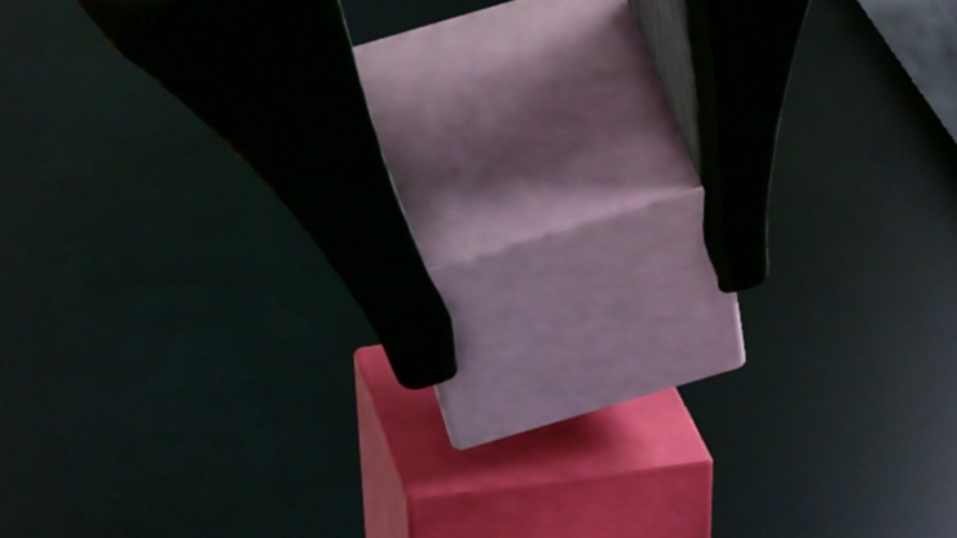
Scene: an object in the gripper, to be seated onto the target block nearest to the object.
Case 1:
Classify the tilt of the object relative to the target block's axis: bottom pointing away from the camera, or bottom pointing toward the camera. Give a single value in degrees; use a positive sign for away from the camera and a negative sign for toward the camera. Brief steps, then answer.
If it were straight, the object would be seen about 59° from end-on
It's seen about 39° from end-on
Its rear end leans 59 - 39 = 20° toward the camera, so its bottom points away from the camera
So: 20

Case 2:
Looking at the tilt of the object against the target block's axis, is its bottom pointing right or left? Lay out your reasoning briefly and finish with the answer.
Bottom at (561, 298)
30 mm back along its center line: (525, 131)
If it were straight, that would be at (561, 71)
The difference has a component of 36.0 px left
At about 9.02 px/mm, that's 36.0 / 9.02 = 4.0 mm
Its rear end leans asin(4.0 / 30) = 8° that way, so its bottom points right
So: right

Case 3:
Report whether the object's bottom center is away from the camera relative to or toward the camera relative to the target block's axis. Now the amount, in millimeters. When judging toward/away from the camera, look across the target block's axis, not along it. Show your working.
Bottom at (561, 298), target block at (526, 396)
Gap along the axis ≈ 14.2 mm
Pushed straight on, it lands at (561, 398)
Its miss has a component of 2.3 px toward the camera
Scale that way ≈ 4.56 px/mm
Offset = 2.3 / 4.56 = 0.5 mm
So: toward, 0.5 mm

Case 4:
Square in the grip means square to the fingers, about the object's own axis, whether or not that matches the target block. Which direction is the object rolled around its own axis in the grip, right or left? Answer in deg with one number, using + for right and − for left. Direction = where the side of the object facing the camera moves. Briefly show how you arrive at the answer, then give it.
Across its bottom, its midline runs from (419, 341) to (704, 255)
Square in the fingers, that would run from (419, 342) to (704, 255)
So it's rolled about 0°
So: 0
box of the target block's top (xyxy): [349, 302, 717, 501]
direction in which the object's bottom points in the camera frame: [0.20, 0.61, 0.76]
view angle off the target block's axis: 57 degrees
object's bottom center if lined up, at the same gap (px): (525, 296)
